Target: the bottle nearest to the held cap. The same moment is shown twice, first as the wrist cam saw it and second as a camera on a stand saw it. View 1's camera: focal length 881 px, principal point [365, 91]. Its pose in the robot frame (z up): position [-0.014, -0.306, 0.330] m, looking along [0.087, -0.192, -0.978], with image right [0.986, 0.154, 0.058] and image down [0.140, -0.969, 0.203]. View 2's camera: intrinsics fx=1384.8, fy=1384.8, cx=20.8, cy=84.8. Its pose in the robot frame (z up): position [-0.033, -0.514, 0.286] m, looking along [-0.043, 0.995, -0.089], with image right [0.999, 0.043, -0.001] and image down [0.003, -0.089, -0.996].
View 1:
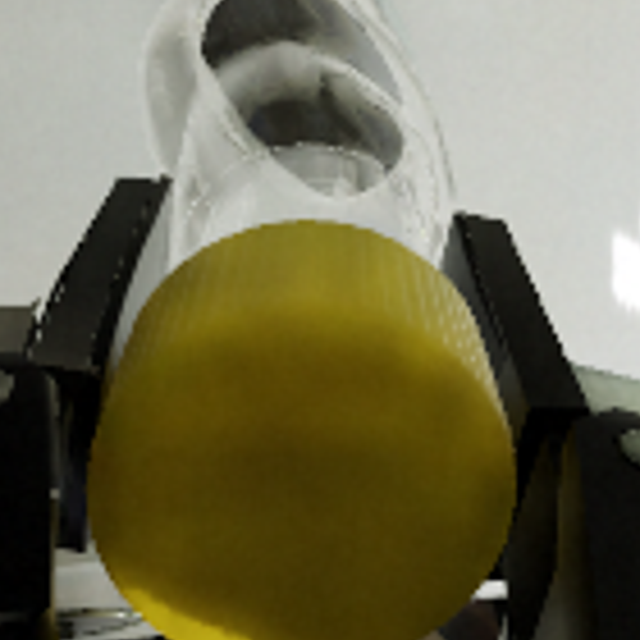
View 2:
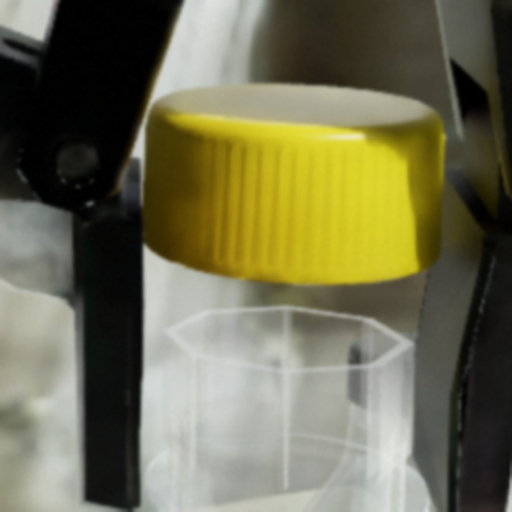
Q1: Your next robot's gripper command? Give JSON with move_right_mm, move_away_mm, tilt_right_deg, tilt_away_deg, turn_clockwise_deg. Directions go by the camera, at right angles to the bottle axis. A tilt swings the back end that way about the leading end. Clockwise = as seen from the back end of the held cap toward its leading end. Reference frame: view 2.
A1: {"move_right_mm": 0.0, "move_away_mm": -0.8, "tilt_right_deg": -1, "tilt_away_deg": 3, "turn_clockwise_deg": 0}

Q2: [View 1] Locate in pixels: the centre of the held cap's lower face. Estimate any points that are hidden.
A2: [305, 386]

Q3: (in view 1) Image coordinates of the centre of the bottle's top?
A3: [304, 338]

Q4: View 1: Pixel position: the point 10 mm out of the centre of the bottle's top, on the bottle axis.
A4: [303, 387]

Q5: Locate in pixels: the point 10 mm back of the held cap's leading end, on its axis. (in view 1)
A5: [304, 455]

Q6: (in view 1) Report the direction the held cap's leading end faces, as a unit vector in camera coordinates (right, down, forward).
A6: [-0.06, -0.26, 0.96]

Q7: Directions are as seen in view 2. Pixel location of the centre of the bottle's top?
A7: [286, 336]

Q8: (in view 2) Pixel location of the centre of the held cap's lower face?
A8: [287, 243]

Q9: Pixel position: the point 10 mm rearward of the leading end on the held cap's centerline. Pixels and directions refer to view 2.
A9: [290, 160]

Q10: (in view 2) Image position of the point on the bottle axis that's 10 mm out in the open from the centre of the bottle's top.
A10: [287, 253]

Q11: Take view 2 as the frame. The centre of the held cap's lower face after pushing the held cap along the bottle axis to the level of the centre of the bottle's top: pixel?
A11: [286, 334]

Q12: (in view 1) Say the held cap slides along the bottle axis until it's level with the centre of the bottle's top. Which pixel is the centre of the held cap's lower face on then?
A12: [306, 332]
